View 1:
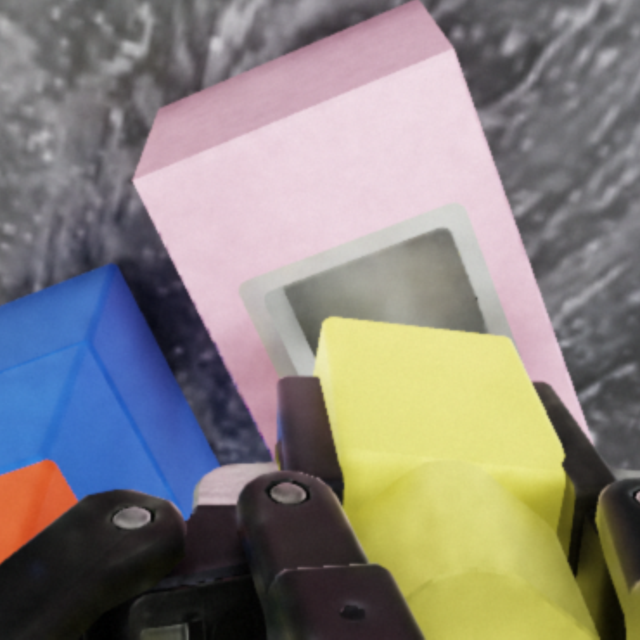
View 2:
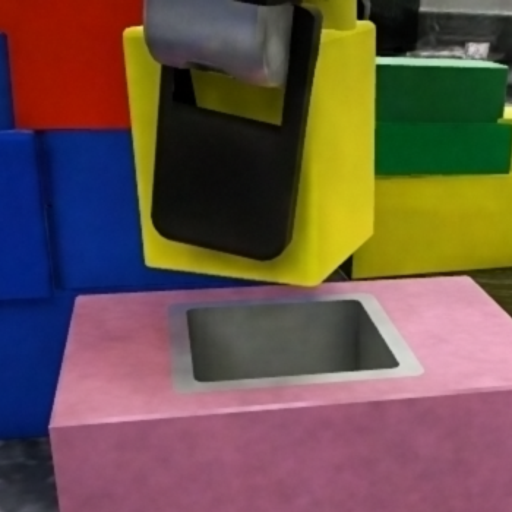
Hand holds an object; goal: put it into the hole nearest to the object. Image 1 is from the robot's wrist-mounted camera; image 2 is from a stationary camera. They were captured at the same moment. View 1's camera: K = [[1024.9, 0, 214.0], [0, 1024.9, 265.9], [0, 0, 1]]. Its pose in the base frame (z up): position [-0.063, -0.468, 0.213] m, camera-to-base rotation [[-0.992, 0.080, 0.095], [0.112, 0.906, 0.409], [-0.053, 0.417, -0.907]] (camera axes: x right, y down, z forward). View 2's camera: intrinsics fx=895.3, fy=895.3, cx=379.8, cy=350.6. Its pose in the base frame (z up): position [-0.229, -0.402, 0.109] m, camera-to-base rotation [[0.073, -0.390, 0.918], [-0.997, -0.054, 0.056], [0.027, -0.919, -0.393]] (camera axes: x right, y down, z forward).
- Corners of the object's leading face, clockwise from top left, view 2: (141, 266), (224, 216), (375, 232), (316, 288)
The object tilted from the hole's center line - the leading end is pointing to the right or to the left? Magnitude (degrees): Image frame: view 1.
Left, 1 degree
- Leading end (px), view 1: (400, 406)
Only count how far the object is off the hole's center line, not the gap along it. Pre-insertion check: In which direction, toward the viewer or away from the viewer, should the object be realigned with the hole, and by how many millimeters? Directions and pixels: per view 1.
Toward the viewer, 3.5 mm
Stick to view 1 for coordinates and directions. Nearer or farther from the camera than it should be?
farther
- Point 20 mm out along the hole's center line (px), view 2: (284, 232)
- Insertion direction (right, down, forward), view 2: [-0.03, 0.92, 0.39]
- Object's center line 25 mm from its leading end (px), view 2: (259, 106)
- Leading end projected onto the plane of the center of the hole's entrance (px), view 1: (390, 357)
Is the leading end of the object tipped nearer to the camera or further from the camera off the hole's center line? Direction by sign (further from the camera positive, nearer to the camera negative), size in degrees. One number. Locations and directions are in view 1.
-1
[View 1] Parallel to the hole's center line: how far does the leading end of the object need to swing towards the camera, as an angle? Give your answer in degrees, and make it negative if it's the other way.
-1
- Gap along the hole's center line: 17.0 mm
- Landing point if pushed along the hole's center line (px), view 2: (267, 336)
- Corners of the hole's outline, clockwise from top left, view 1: (260, 294), (448, 223), (510, 386), (332, 446)
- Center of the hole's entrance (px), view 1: (387, 341)
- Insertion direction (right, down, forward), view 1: [0.05, -0.42, 0.91]
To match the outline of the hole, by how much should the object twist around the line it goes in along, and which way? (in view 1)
Anticlockwise, 31°.
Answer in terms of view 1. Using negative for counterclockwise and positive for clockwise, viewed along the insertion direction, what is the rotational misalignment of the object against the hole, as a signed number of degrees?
+31°
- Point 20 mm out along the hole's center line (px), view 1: (399, 399)
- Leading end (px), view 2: (265, 248)
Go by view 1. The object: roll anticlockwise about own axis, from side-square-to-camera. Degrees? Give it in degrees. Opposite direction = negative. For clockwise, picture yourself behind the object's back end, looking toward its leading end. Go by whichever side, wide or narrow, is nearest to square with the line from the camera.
-23
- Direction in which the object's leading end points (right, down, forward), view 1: [0.02, -0.43, 0.90]
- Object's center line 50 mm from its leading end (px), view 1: (456, 624)
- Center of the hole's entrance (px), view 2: (286, 336)
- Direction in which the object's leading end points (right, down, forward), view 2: [-0.01, 0.91, 0.42]
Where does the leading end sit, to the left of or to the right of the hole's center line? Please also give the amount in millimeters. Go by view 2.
Left, 3.5 mm
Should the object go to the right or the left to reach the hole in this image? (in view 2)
The right
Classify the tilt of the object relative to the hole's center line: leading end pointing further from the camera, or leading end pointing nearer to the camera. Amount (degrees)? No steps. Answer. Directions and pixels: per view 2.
Further, 1 degree
